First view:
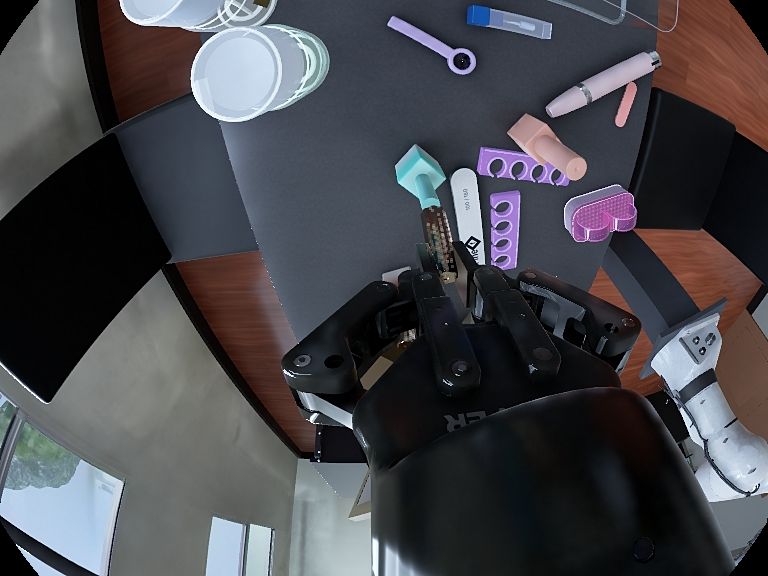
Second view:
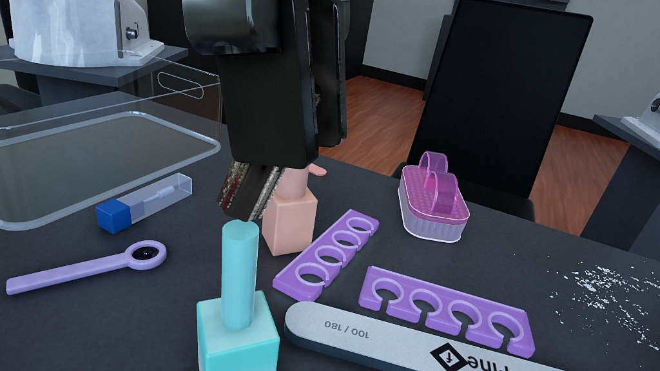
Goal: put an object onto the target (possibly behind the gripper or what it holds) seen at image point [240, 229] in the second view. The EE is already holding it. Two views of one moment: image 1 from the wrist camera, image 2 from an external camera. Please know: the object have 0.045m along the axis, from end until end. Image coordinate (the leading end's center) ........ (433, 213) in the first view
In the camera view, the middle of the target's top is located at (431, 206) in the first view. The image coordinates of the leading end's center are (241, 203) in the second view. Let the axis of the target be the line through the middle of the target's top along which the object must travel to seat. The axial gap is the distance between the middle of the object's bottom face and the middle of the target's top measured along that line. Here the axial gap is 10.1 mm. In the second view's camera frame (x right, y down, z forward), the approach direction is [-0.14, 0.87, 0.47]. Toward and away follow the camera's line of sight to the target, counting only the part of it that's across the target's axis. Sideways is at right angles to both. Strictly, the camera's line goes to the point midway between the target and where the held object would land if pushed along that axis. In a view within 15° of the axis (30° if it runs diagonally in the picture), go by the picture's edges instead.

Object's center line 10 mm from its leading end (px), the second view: (251, 180)
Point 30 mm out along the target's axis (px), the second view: (244, 145)
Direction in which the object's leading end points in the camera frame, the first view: [-0.07, -0.88, 0.47]
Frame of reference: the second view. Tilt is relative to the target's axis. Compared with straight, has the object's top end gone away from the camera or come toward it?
Toward
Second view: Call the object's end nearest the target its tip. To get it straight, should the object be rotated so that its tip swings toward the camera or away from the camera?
Toward the camera
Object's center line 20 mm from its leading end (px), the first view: (438, 240)
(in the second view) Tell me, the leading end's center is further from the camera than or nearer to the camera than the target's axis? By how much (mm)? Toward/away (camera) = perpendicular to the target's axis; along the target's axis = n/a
0.3 mm nearer
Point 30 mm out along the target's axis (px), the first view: (439, 231)
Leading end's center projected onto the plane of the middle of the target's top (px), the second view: (240, 230)
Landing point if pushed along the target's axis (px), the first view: (430, 206)
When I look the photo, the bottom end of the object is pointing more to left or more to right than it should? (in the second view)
left
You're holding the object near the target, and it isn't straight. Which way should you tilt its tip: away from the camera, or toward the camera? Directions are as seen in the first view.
away
